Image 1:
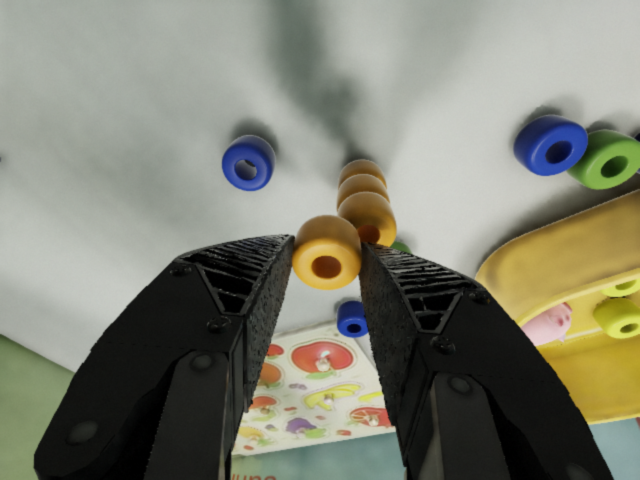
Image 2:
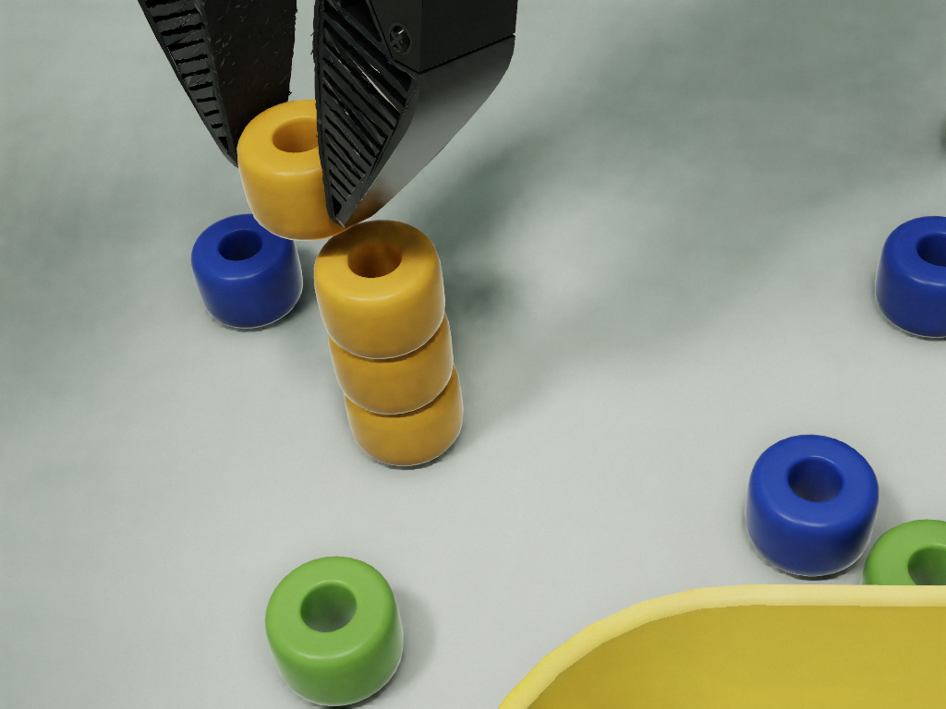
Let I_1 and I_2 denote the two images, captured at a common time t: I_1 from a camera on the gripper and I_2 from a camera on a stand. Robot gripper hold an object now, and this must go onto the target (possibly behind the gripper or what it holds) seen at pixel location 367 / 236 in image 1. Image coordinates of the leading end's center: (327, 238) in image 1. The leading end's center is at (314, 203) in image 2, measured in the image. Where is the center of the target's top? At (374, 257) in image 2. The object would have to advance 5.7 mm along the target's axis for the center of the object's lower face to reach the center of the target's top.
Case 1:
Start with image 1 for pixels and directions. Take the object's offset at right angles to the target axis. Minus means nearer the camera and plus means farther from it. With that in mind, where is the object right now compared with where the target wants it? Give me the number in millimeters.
-3.8 mm

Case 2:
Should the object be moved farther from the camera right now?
Yes

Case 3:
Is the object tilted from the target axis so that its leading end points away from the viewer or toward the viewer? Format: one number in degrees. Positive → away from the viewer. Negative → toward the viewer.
+1
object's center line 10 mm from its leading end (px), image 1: (326, 253)
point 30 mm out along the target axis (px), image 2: (355, 149)
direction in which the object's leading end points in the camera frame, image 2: [0.07, 0.68, 0.73]
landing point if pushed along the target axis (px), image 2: (318, 222)
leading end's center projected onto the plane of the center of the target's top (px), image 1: (327, 231)
